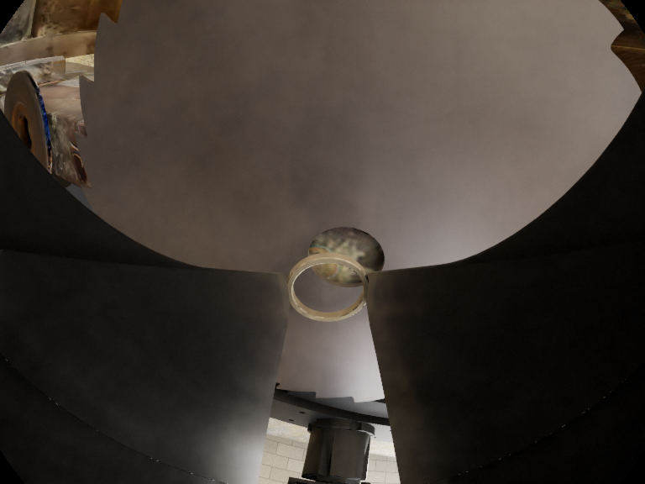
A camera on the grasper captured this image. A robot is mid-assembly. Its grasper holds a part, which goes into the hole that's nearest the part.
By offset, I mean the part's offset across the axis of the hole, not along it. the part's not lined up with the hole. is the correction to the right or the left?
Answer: to the right
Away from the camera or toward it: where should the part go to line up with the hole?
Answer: Toward it
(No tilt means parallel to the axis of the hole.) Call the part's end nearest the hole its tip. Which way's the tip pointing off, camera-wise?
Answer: Away from the camera.
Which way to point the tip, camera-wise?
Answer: Toward the camera.
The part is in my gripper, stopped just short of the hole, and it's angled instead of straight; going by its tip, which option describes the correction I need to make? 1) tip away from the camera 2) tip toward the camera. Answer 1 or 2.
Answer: 2
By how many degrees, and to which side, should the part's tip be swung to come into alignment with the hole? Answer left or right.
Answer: 8 degrees, right
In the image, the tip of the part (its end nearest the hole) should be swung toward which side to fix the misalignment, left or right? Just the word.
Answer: right
